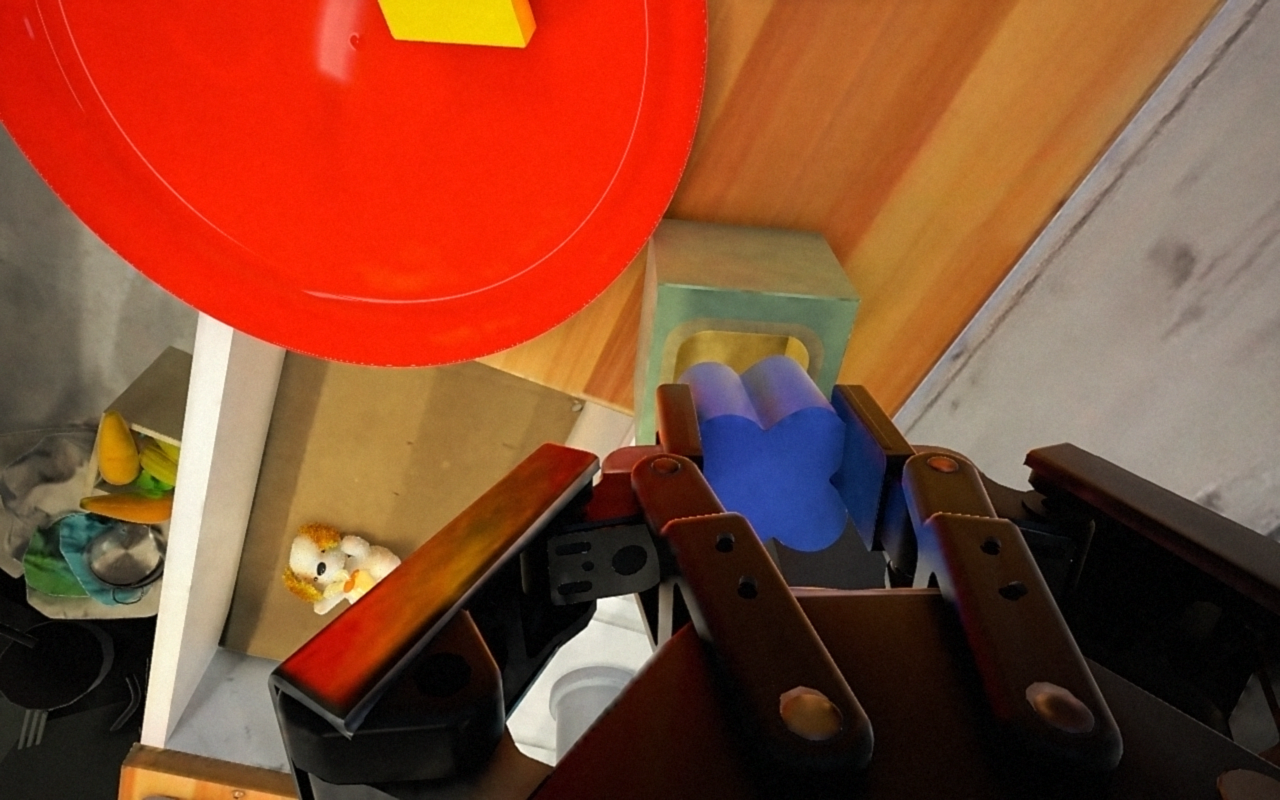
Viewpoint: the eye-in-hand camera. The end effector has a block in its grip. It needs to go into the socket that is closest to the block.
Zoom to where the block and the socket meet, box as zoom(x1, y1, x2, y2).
zoom(640, 220, 990, 570)
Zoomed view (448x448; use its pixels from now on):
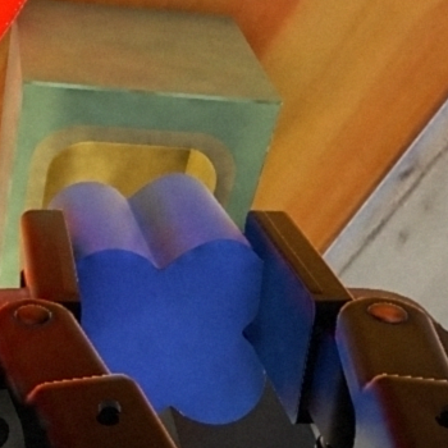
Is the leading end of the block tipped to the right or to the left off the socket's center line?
Left
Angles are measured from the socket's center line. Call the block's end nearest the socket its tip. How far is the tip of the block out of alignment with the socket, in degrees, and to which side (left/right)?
4 degrees, left
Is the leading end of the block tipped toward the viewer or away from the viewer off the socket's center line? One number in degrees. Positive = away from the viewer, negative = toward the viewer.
14
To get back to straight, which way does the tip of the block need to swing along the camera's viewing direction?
Toward the camera
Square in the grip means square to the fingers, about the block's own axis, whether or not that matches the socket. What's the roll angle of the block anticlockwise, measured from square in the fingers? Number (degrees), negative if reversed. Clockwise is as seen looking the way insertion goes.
5
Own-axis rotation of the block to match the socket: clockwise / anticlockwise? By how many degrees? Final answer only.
Clockwise, 10°
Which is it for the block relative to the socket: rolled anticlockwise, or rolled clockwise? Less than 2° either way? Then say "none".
Anticlockwise
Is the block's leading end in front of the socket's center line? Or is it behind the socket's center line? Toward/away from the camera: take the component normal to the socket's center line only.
Behind
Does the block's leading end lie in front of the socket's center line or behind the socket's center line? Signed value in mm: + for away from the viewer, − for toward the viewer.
2.2
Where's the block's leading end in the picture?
(131, 256)
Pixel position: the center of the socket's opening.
(123, 218)
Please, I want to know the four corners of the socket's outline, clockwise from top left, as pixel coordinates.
(51, 137), (224, 151), (187, 289), (31, 278)
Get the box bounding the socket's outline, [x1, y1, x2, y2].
[31, 137, 224, 289]
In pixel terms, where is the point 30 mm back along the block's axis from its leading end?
(156, 316)
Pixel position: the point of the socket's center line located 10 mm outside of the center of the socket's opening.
(129, 243)
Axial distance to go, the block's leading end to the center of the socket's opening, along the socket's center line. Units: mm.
11.6 mm
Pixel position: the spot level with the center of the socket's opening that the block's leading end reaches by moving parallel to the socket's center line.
(124, 226)
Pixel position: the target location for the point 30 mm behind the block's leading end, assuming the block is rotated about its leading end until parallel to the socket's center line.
(152, 351)
